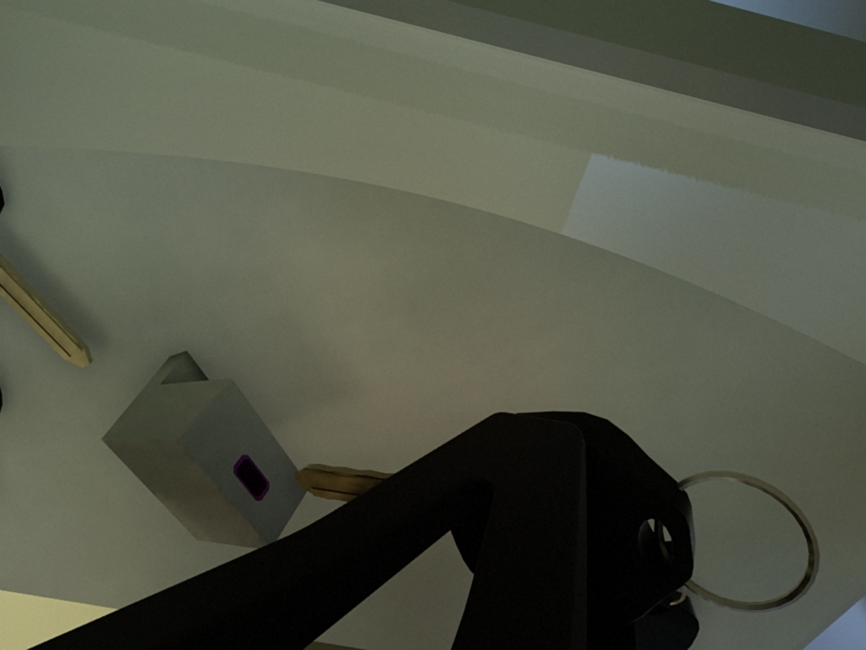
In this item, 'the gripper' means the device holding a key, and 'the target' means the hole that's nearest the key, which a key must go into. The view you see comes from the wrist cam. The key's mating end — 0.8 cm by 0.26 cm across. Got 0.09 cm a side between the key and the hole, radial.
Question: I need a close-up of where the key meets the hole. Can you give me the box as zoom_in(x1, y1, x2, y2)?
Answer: zoom_in(200, 380, 420, 600)
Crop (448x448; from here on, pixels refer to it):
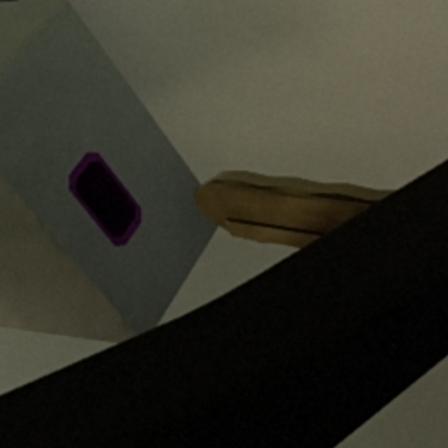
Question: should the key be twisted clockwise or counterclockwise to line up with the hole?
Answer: counterclockwise
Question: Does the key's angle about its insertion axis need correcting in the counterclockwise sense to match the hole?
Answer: Yes.
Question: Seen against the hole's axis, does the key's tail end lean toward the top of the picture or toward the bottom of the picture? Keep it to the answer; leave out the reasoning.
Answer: down
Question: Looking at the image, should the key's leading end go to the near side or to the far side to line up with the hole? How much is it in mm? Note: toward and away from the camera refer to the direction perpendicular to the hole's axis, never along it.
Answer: near side, 0.1 mm
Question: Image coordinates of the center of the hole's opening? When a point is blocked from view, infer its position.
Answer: (106, 199)
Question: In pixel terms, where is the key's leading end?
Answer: (201, 199)
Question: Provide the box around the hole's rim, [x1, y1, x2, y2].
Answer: [76, 161, 135, 237]
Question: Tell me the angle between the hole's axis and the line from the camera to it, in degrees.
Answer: 42 deg
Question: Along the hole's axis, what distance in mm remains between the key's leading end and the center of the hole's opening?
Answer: 14.4 mm
